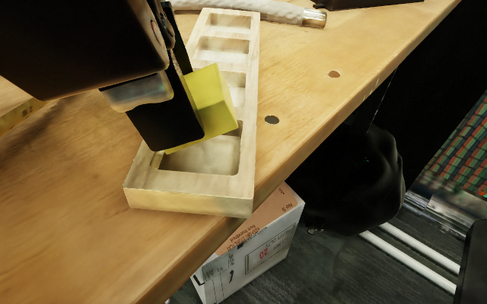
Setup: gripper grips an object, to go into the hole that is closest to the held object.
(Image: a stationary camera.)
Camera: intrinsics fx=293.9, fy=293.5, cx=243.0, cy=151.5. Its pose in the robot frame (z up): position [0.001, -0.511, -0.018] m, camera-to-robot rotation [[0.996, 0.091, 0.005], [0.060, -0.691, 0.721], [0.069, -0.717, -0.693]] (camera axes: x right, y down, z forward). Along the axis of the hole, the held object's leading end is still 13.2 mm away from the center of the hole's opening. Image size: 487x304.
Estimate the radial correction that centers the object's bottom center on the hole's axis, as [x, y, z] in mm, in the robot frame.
[-0.3, 0.5, 0.0]

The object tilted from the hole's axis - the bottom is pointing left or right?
right

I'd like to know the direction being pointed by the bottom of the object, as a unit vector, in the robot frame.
[0.37, 0.10, -0.92]

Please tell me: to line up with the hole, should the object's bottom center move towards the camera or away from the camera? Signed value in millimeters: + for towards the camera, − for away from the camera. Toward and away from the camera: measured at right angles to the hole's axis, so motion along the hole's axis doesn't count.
-0.5

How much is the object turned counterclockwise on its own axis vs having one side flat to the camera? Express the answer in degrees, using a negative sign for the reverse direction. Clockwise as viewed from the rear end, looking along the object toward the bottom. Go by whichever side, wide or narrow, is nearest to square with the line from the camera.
-15

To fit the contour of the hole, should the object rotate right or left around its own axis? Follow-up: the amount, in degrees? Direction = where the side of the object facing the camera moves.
13° left

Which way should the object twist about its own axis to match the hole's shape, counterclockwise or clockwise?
clockwise
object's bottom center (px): (200, 120)
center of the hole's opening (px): (200, 142)
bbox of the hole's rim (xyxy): [147, 113, 243, 176]
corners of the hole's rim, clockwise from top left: (170, 113), (243, 120), (237, 176), (147, 168)
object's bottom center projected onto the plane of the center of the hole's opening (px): (201, 142)
